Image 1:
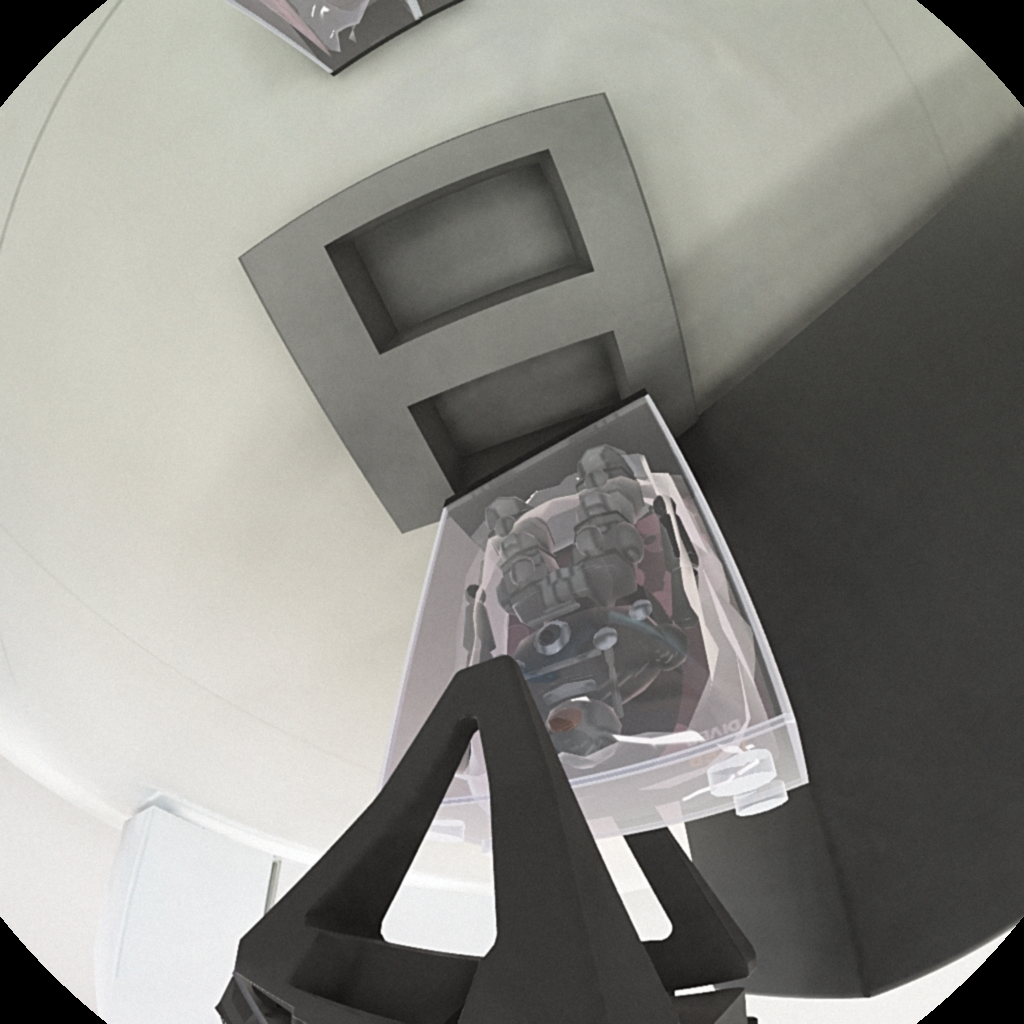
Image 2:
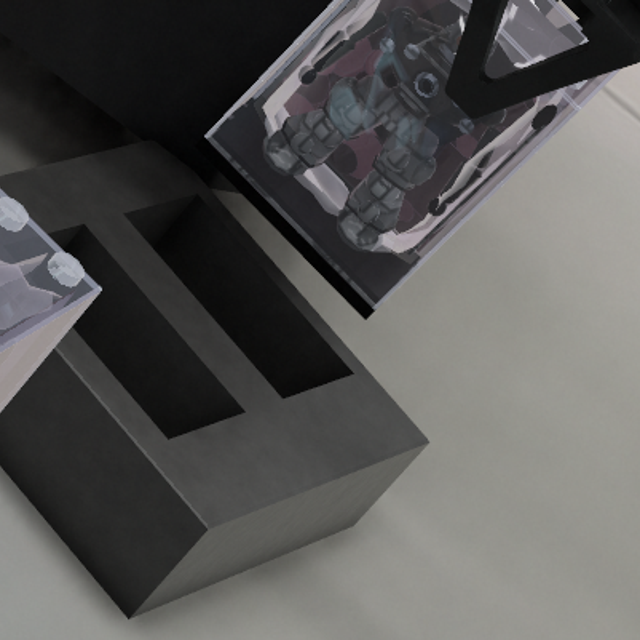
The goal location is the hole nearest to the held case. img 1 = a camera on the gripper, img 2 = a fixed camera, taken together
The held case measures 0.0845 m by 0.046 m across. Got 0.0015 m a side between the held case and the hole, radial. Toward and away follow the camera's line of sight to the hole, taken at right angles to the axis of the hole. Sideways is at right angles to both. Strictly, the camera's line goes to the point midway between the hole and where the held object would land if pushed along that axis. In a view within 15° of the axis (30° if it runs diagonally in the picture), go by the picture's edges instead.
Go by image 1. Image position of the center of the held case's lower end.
(571, 492)

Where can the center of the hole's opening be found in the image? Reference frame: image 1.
(528, 419)

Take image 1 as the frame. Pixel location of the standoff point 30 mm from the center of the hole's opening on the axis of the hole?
(533, 454)

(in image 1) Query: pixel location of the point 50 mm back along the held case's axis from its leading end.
(581, 590)

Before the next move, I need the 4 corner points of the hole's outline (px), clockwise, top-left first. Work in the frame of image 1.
(406, 406), (613, 330), (642, 435), (456, 497)

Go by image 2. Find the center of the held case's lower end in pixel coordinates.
(304, 211)

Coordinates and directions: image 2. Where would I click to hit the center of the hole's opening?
(239, 294)

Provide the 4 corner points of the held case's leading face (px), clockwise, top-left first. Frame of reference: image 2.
(194, 145), (244, 104), (411, 274), (365, 320)

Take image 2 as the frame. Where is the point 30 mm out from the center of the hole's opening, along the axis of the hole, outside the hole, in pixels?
(288, 236)

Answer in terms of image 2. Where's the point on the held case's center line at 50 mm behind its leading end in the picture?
(393, 121)

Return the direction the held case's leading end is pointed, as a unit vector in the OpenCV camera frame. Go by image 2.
[-0.61, 0.60, 0.51]

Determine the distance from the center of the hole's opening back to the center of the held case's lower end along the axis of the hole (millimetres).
30.3 mm

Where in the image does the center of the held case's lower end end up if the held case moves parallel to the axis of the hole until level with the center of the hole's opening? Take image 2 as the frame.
(254, 269)

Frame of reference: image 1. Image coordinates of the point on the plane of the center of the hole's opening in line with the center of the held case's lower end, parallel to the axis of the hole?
(561, 452)

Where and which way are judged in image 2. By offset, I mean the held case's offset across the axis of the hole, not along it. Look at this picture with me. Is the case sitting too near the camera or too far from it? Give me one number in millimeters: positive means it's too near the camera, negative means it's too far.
-21.4 mm

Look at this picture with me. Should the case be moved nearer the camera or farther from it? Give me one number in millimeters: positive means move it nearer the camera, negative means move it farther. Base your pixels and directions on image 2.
+21.4 mm

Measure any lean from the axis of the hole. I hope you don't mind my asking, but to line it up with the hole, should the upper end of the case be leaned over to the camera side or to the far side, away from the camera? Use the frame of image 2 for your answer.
Far side

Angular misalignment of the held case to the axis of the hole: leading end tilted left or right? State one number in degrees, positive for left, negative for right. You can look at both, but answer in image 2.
4

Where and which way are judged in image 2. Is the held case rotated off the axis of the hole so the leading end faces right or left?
Left

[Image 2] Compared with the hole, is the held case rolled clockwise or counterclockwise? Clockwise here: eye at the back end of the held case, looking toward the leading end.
Counterclockwise

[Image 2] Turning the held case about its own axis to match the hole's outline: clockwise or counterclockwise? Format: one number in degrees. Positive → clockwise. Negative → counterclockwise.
13

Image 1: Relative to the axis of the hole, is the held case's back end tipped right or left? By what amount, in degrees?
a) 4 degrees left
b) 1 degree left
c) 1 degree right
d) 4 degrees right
a

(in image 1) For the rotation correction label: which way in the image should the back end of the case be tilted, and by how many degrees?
Right, 4°
